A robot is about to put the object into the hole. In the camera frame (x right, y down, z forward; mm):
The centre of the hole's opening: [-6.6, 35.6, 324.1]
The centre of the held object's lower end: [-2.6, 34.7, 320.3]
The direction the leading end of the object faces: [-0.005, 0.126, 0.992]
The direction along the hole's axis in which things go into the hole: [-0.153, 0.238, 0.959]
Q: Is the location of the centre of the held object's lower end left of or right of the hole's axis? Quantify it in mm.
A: 3.4 mm right
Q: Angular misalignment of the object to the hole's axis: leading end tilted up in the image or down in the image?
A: up
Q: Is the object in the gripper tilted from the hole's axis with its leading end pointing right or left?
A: right
